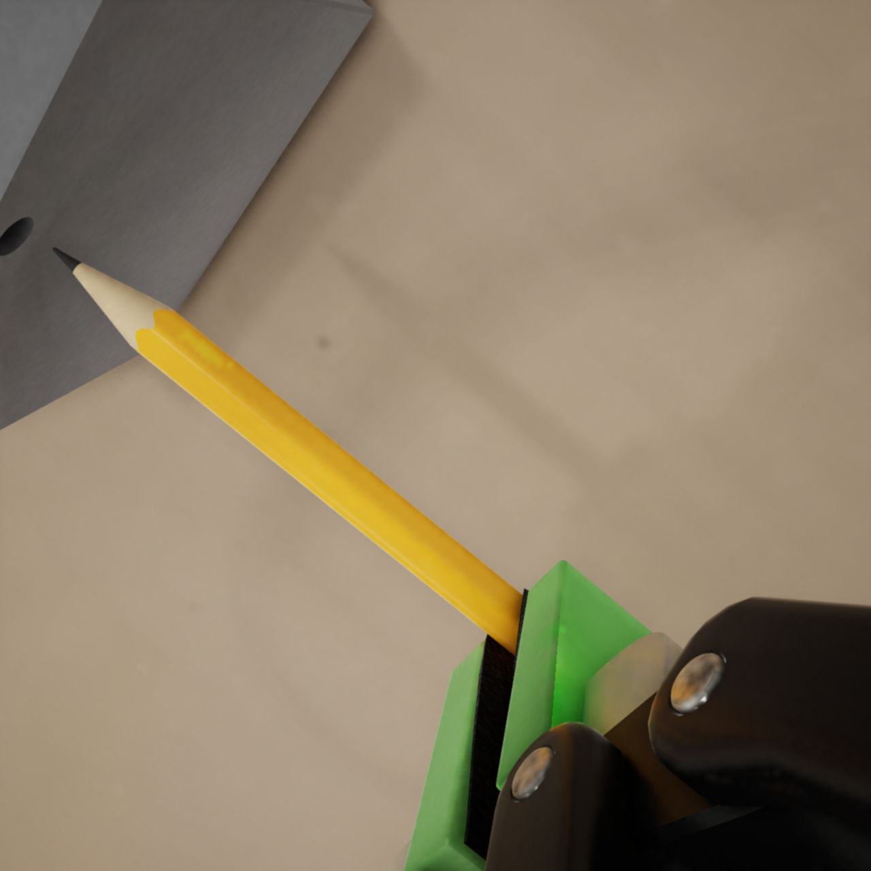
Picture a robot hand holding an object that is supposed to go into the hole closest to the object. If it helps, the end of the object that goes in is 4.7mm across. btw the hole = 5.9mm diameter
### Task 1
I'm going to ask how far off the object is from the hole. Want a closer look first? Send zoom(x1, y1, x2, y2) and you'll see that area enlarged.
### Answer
zoom(0, 140, 310, 450)
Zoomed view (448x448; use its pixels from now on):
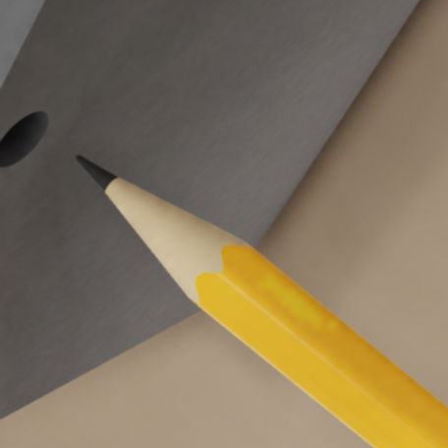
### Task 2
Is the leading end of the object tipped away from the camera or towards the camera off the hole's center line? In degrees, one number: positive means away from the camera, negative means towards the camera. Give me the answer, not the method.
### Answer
-1
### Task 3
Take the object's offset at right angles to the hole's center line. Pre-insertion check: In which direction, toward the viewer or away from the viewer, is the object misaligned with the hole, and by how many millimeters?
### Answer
Away from the viewer, 3.8 mm
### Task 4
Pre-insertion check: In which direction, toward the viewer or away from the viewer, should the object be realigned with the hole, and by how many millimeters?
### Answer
Toward the viewer, 3.8 mm
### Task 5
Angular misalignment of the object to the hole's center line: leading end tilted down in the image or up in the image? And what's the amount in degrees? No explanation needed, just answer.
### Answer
1° down
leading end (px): (75, 155)
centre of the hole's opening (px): (21, 139)
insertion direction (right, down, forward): [-0.76, -0.64, -0.07]
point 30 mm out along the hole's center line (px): (302, 372)
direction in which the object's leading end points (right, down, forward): [-0.77, -0.63, -0.09]
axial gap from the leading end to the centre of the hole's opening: 2.6 mm
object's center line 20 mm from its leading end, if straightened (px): (256, 305)
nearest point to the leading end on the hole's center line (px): (46, 160)
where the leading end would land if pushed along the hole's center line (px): (51, 135)
